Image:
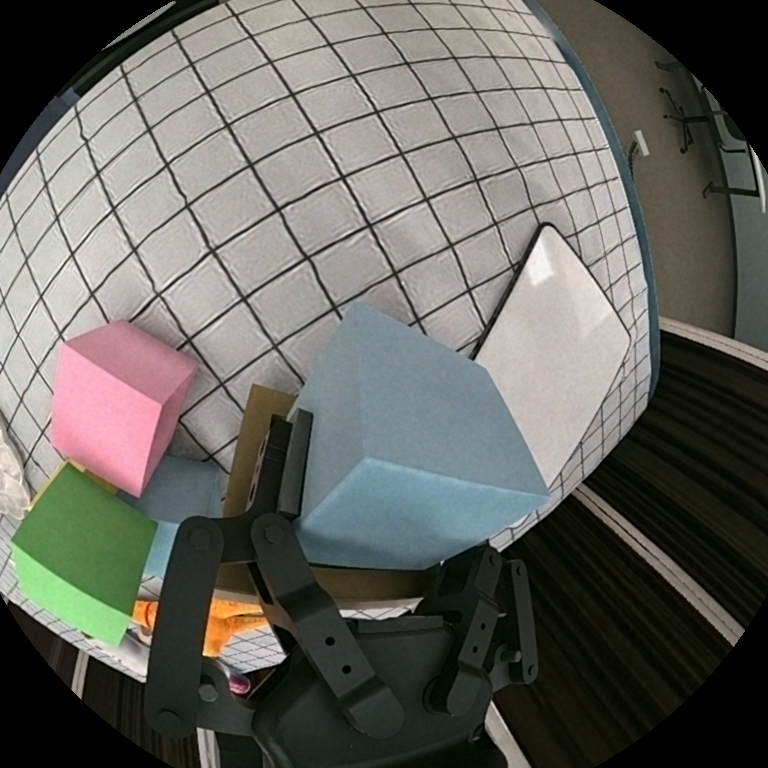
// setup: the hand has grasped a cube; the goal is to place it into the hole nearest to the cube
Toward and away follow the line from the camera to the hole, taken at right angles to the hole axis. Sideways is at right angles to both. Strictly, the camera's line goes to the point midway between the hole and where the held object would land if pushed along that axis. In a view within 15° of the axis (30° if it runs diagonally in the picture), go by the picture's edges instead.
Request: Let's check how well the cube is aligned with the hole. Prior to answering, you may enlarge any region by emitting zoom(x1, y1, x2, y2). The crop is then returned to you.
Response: zoom(160, 310, 520, 670)
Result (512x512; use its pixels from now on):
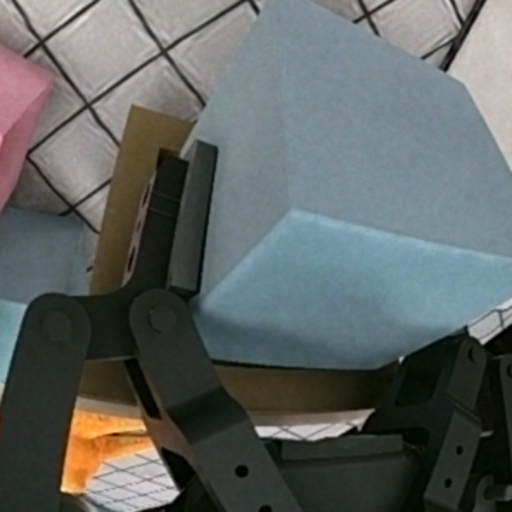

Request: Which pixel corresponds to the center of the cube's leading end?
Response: [271, 263]

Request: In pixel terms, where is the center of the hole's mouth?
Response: [256, 259]

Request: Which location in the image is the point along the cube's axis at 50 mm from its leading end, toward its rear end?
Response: [362, 173]

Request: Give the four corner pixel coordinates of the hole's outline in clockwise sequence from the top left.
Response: [158, 146], [337, 191], [369, 369], [132, 355]

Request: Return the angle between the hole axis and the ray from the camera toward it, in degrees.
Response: 35°

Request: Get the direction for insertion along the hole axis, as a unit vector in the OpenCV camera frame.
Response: [-0.48, 0.68, 0.56]

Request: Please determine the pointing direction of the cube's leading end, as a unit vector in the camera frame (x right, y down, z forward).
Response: [-0.52, 0.68, 0.51]

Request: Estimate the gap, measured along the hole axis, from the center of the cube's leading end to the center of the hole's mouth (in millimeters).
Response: 5.5 mm

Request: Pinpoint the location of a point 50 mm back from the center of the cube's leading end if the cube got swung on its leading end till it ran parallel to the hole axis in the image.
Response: [353, 175]

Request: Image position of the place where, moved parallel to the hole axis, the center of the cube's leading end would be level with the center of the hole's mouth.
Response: [265, 270]

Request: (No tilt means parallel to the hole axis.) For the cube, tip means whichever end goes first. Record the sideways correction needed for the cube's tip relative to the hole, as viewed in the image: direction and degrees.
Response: Right, 2°

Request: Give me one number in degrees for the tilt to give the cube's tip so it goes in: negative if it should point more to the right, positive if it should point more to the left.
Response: -2°

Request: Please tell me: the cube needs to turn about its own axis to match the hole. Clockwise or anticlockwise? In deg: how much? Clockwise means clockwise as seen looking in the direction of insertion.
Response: anticlockwise, 2°

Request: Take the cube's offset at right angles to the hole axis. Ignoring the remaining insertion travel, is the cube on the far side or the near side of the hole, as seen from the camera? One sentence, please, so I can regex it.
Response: It is on the near side.

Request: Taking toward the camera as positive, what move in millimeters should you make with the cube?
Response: -1.1 mm

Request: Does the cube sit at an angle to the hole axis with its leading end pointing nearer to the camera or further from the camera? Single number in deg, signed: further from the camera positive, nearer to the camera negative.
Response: -4

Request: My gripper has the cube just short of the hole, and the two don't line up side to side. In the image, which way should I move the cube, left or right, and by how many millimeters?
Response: Left, 4.6 mm
